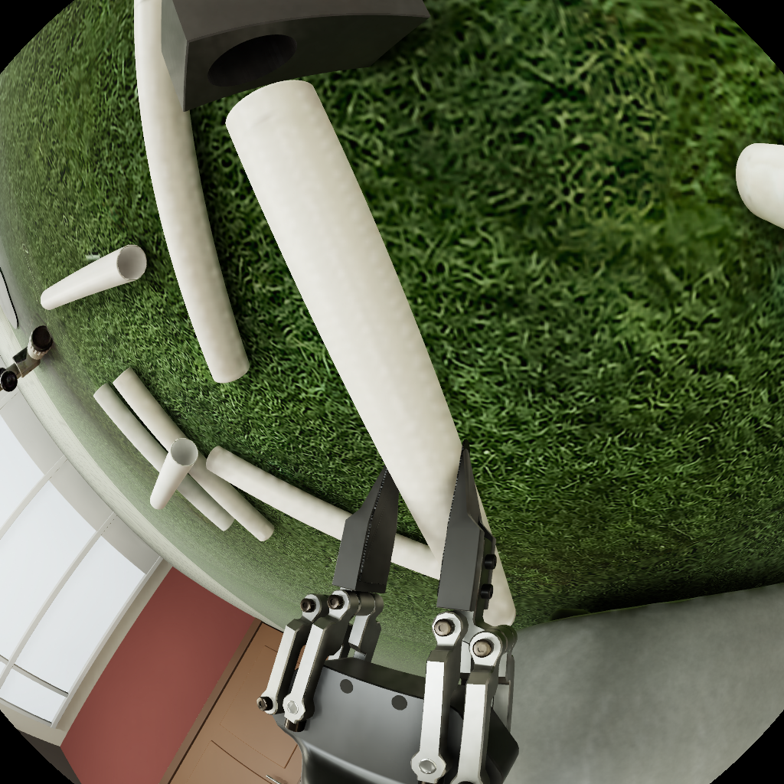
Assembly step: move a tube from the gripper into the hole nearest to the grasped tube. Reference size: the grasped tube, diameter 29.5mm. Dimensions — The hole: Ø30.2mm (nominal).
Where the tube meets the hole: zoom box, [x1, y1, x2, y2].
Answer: [70, 0, 510, 440]
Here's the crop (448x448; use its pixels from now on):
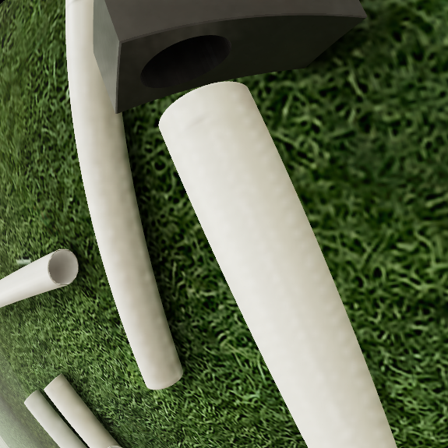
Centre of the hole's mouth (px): (186, 62)
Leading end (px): (204, 108)
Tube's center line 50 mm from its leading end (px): (264, 243)
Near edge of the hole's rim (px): (177, 42)
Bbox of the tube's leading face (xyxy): [158, 80, 248, 134]
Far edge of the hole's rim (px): (192, 79)
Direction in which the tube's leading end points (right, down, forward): [-0.37, -0.84, -0.40]
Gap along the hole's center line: 19.9 mm
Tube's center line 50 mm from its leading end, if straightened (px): (261, 245)
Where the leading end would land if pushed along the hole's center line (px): (184, 62)

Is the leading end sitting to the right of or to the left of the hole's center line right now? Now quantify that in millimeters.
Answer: Left, 0.4 mm

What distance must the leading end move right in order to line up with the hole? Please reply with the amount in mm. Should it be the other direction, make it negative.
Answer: 0.4

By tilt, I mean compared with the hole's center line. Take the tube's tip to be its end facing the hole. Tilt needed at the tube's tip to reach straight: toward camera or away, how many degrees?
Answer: Toward, 6°

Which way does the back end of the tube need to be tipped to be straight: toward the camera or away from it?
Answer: The back end needs to be tipped away from the camera.
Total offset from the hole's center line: 0.7 mm
